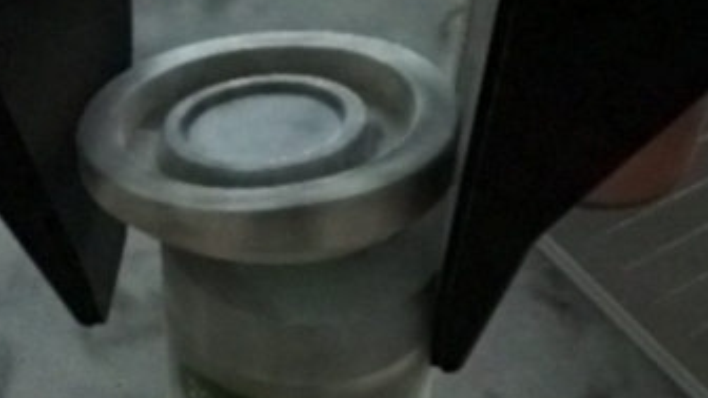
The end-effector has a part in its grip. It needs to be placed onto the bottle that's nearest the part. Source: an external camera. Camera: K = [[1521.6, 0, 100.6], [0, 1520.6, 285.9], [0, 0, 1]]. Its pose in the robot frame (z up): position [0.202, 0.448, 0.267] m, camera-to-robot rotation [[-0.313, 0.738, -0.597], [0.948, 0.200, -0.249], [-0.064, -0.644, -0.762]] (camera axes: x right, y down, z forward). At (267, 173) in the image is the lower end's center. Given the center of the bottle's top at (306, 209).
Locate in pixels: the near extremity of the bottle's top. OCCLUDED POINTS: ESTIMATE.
(302, 325)

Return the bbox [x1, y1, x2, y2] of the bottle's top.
[158, 107, 456, 324]

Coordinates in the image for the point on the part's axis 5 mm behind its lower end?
(267, 127)

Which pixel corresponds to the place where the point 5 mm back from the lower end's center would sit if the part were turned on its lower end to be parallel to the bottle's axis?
(268, 134)

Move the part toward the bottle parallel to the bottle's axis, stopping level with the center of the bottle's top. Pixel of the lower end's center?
(266, 210)

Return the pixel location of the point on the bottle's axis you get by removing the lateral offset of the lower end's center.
(308, 172)

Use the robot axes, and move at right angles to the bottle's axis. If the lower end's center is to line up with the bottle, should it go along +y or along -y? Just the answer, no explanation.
+y

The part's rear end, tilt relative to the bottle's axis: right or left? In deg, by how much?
Left, 1°

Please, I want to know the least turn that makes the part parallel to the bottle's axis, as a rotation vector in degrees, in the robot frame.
[-4, 12, 0]

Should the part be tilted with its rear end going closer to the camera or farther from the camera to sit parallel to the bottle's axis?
Closer

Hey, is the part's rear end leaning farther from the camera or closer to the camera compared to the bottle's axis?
Farther

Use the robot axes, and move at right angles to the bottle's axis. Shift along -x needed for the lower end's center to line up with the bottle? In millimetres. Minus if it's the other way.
1.1

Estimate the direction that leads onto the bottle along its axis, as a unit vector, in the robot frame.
[0.00, 0.00, -1.00]
